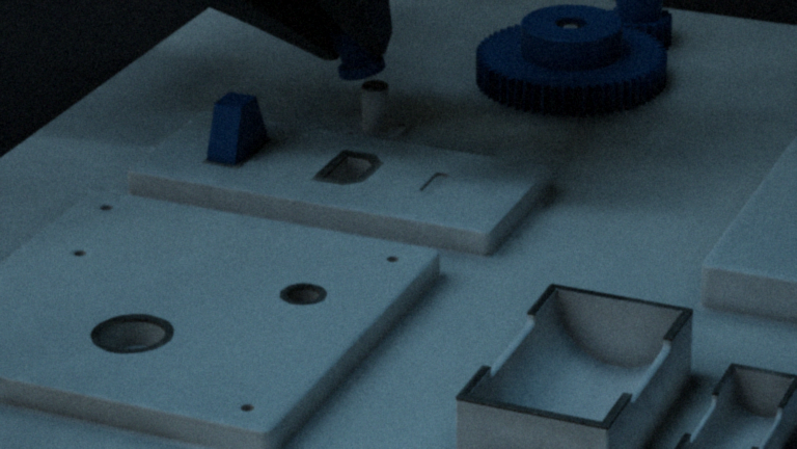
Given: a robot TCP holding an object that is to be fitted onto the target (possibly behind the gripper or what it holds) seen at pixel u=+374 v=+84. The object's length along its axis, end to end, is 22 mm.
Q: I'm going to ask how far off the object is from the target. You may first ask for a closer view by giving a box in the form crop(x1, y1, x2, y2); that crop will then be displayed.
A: crop(290, 20, 400, 130)
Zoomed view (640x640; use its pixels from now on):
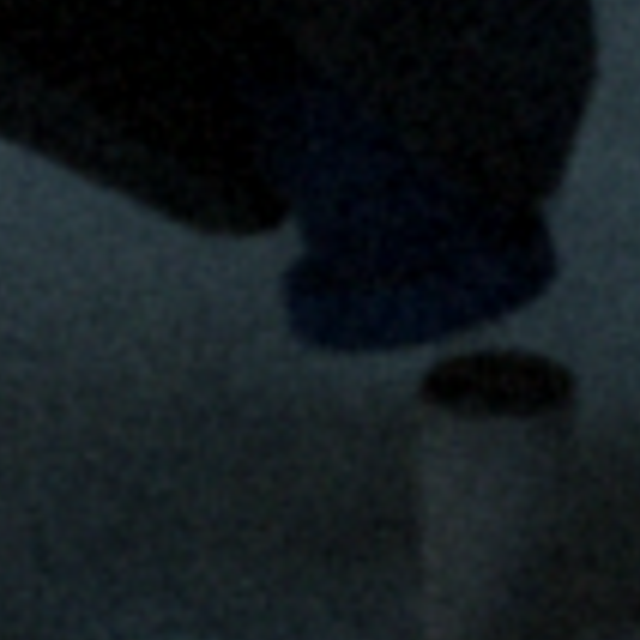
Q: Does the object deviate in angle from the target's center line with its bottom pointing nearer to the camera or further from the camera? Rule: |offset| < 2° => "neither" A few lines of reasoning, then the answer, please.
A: If it were straight, the object would be seen about 68° from end-on
It's seen about 75° from end-on
Its back end leans 75 - 68 = 7° further from the camera, so its bottom points nearer to the camera
=> nearer
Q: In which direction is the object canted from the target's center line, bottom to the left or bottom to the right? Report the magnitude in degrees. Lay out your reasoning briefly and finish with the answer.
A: Bottom at (427, 306)
10 mm back along its center line: (382, 131)
If it were straight, that would be at (423, 132)
The difference has a component of 41.3 px to the left
At about 18.73 px/mm, that's 41.3 / 18.73 = 2.2 mm
Its back end leans asin(2.2 / 10) = 13° that way, so its bottom points to the right
=> right, 13°
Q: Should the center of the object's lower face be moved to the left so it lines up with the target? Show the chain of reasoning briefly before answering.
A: Bottom at (427, 306), target at (497, 378)
Gap along the axis ≈ 3.7 mm
Pushed straight on, it lands at (428, 370)
Its miss has a component of 68.1 px to the left
Scale that way ≈ 18.62 px/mm
Offset = 68.1 / 18.62 = 3.7 mm
=> no
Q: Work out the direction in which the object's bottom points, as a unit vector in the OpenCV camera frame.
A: [0.24, 0.92, 0.32]
